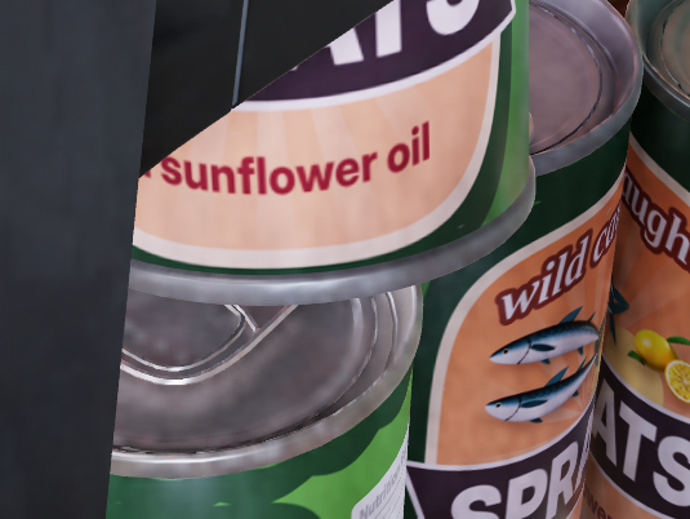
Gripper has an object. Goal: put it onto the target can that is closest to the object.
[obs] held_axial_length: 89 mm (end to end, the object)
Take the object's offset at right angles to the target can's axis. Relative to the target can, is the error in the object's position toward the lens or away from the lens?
Away from the lens

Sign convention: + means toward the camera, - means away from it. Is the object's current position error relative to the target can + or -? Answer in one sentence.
The error is -.

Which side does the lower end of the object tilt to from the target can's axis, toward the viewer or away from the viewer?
toward

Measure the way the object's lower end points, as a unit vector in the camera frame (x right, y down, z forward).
[0.02, 0.91, 0.42]

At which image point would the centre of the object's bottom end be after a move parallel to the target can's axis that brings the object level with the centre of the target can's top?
[286, 261]

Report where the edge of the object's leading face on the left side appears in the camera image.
[38, 208]

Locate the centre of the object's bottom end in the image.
[287, 196]

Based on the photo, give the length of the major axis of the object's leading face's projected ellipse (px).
497 px

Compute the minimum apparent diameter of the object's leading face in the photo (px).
202 px

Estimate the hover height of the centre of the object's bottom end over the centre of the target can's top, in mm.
9 mm

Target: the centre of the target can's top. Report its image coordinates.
[176, 291]
